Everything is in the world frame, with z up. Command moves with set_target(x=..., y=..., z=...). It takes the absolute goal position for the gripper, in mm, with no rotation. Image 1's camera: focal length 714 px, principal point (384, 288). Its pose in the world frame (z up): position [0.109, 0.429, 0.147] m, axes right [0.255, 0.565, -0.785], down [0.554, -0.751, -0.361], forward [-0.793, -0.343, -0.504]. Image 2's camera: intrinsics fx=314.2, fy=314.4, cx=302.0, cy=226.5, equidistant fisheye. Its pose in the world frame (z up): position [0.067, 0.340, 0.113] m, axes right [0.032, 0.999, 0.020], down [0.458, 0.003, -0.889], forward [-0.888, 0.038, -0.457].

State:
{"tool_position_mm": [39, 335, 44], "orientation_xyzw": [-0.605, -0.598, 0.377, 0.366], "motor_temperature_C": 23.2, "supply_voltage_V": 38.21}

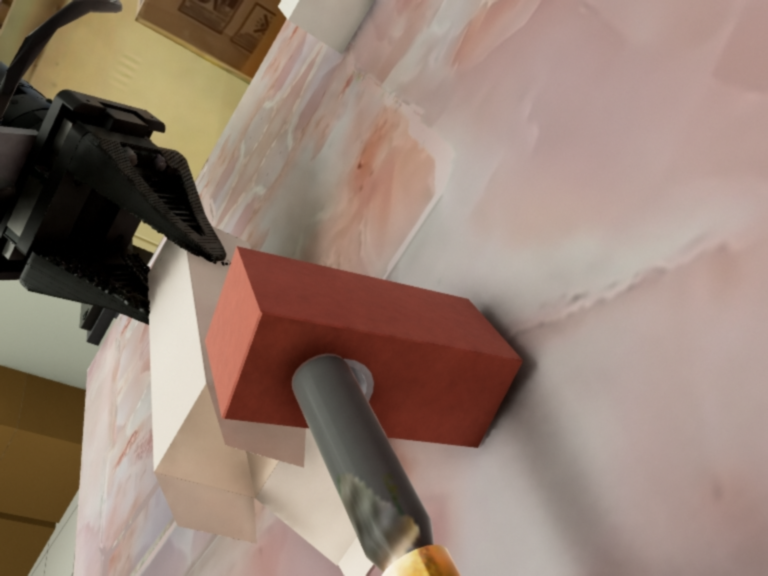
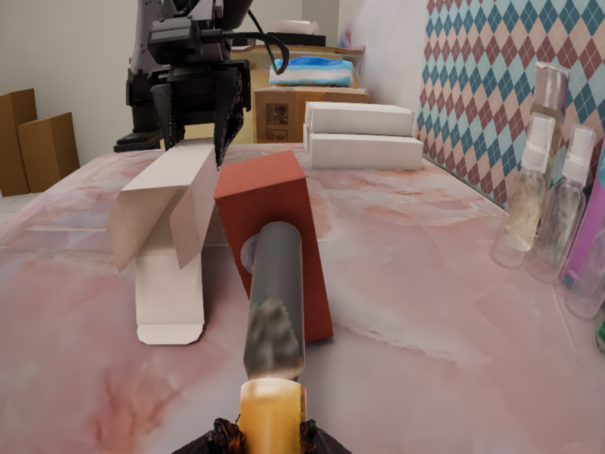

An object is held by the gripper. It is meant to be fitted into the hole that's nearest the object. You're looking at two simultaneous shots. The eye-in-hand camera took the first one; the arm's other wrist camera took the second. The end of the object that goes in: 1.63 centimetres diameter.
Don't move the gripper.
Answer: set_target(x=39, y=335, z=44)
